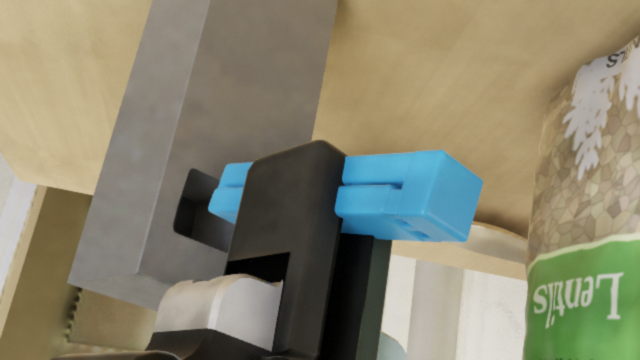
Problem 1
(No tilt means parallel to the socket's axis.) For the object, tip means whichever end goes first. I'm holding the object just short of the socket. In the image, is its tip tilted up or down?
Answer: Up
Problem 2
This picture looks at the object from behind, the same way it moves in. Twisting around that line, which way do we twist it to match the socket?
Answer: Counterclockwise.
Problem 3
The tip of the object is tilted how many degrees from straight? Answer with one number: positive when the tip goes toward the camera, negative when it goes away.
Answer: -4.6°
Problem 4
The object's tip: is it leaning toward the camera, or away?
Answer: away
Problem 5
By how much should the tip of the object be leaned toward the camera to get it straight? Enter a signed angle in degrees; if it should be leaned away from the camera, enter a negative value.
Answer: 4.6°
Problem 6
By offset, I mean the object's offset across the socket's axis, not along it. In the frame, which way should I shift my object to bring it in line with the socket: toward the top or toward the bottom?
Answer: bottom
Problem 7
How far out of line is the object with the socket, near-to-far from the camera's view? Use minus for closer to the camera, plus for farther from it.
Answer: -2 mm
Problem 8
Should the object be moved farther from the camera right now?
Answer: Yes
